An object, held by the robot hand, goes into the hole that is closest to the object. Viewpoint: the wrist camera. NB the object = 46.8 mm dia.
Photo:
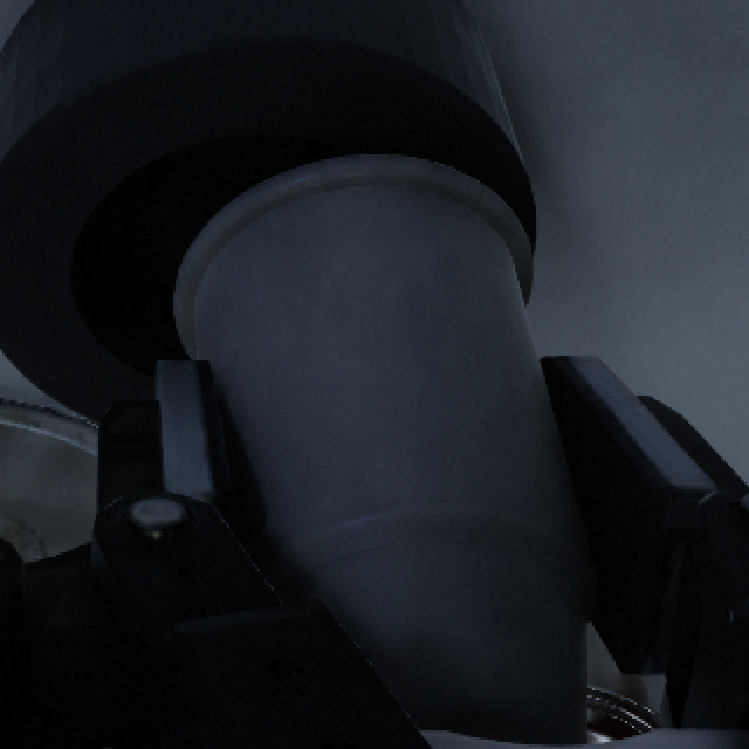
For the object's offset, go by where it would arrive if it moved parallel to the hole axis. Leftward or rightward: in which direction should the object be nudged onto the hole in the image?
Leftward
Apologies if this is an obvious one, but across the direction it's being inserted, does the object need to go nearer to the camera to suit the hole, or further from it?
further
